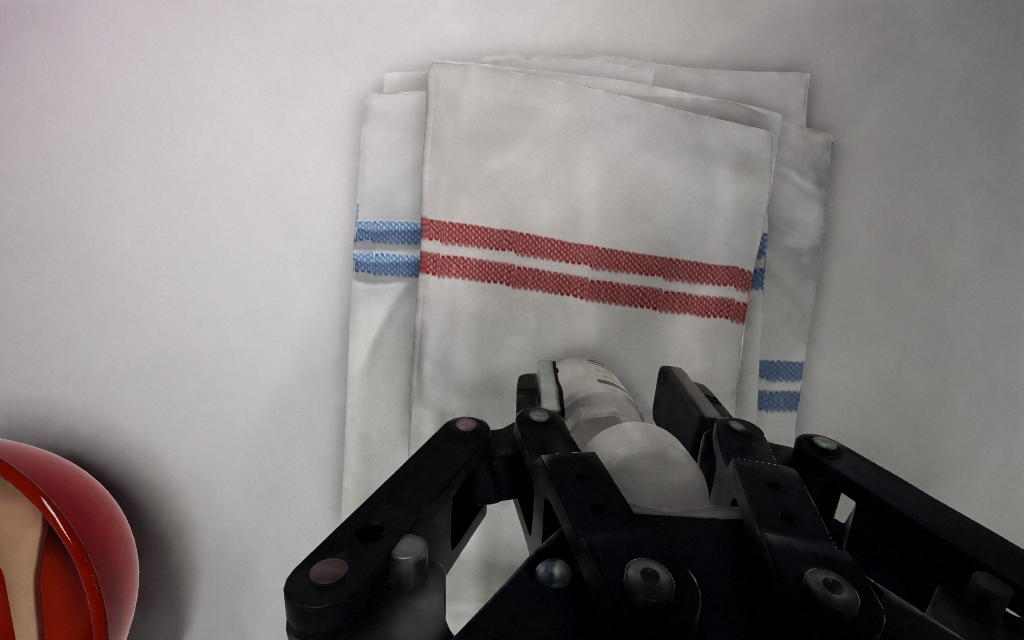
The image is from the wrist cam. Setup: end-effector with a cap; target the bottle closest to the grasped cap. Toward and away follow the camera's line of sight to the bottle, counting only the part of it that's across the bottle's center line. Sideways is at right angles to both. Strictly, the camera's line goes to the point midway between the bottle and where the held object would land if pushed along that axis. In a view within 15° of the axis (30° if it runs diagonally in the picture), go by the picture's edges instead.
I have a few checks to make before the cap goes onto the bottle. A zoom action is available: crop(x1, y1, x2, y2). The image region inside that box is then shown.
crop(490, 360, 750, 620)
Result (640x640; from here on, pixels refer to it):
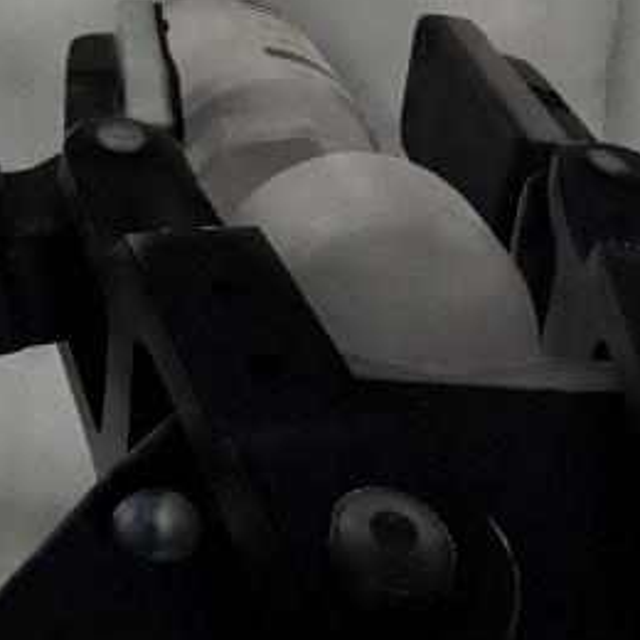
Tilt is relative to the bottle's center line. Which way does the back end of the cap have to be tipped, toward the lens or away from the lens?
Away from the lens
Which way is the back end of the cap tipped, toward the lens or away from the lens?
Toward the lens
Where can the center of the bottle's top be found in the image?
(279, 227)
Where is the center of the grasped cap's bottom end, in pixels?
(352, 312)
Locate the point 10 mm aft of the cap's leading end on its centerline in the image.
(378, 345)
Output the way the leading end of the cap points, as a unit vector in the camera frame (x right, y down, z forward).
[0.00, 0.03, 1.00]
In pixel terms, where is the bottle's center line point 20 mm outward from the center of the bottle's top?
(310, 287)
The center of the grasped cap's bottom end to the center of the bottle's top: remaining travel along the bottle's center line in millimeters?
30.1 mm
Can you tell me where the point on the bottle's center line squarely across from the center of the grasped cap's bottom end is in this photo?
(330, 324)
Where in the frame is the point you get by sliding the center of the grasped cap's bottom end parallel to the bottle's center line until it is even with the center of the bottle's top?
(297, 218)
